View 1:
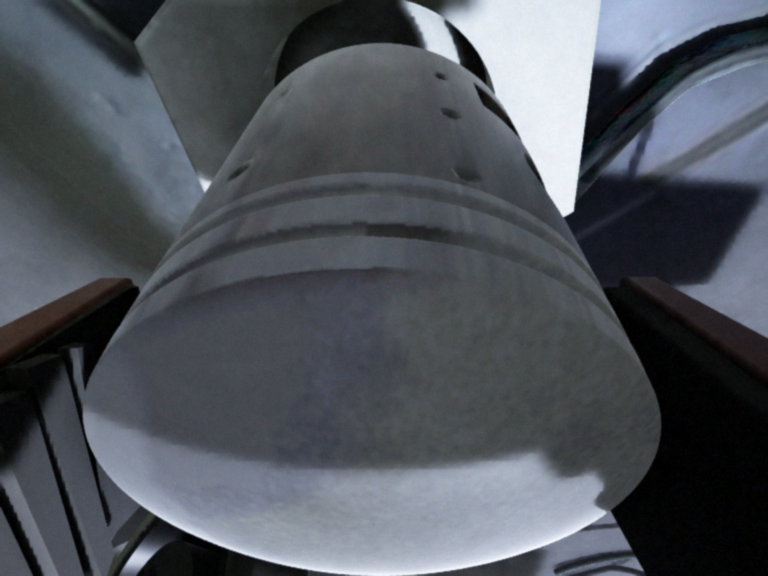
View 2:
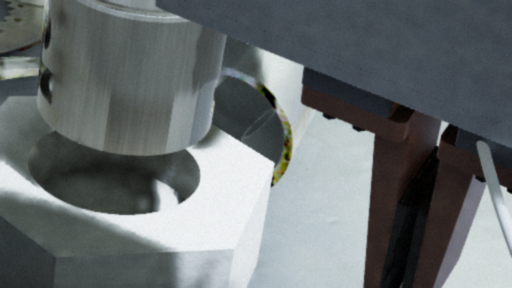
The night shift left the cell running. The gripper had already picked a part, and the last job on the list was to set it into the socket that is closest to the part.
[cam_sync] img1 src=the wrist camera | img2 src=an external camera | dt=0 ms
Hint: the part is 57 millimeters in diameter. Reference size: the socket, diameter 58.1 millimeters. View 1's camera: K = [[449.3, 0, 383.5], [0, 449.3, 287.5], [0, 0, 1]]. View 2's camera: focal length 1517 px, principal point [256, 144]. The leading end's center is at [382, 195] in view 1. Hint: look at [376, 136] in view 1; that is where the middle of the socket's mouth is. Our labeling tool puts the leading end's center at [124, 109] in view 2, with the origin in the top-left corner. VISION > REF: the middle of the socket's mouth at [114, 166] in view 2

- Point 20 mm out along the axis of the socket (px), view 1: [372, 175]
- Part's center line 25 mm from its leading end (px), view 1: [379, 271]
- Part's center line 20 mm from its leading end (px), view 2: [132, 55]
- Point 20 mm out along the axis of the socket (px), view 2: [120, 115]
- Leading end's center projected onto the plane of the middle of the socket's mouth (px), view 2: [117, 171]
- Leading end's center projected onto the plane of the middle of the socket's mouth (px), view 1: [386, 146]
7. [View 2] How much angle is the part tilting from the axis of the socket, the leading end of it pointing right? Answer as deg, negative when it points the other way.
-1.3
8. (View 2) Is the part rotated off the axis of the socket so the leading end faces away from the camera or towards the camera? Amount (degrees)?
0.3° away
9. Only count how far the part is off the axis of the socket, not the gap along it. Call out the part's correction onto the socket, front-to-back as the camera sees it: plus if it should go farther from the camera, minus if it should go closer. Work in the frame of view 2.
+3.2 mm
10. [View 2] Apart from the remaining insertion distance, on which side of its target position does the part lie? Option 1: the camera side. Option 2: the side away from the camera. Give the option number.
1
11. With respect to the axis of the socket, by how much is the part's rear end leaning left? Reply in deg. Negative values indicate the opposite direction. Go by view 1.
-1.3
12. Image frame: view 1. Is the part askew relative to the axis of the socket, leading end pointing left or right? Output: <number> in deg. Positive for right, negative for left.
-1.3
